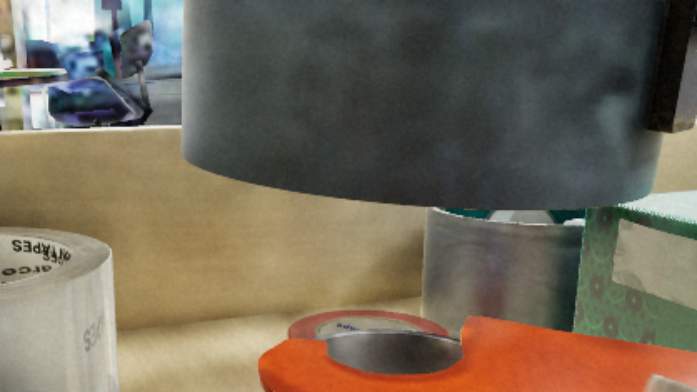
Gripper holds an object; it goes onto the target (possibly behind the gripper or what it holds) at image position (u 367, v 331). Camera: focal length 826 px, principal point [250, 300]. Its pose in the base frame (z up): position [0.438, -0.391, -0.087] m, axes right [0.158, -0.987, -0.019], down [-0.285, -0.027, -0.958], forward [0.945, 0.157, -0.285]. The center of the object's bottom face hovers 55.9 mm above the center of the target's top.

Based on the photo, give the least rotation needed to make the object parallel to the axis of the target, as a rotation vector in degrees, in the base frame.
[-4, 1, 0]

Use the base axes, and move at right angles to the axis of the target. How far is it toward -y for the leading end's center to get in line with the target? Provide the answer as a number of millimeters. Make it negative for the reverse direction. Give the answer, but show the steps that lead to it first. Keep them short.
Move to the right ≈ -10.7 mm, along [0.00, -1.00, 0.00]
Move away from the viewer ≈ 0.8 mm, along [1.00, 0.00, 0.00]
y: -10.7 × -1.0 + 0.8 × 0.0 = 10.7 mm
Answer: -10.7

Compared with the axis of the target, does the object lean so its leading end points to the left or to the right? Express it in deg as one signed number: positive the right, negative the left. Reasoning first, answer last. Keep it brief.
Leading end at [406, 162]
30 mm back along its center line: [417, 62]
If it were straight, that would be at [409, 62]
The difference has a component of 7.2 px to the right
At about 3.4 px/mm, that's 7.2 / 3.4 = 2.1 mm
Its back end leans asin(2.1 / 30) = 4° that way, so its leading end points to the left
Answer: -4

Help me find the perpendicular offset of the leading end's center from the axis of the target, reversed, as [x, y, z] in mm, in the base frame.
[0.8, 10.7, 0.0]

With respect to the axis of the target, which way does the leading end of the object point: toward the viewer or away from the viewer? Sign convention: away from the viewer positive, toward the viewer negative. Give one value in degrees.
1

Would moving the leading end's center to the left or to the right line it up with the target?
left

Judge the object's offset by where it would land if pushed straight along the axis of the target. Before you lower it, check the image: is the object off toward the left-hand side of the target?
No
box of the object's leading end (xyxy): [182, 133, 651, 211]
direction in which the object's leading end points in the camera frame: [-0.05, 0.95, 0.31]
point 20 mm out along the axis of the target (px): [368, 273]
